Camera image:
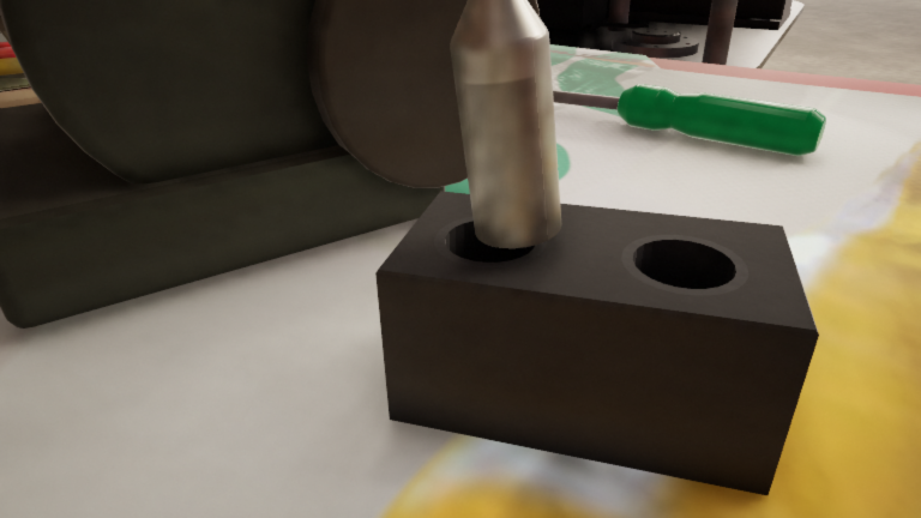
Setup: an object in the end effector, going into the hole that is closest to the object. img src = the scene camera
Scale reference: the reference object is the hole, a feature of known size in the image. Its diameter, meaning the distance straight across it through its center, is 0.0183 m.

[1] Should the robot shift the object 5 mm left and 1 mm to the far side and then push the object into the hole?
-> Not yet. Tilt the object's tail end 7° right, pivoting on its bottom. Then make that move, and slide it straight in.
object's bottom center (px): [518, 229]
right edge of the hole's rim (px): [537, 240]
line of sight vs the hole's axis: 62°
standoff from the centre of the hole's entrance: 3 mm
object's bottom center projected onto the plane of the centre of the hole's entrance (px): [517, 242]
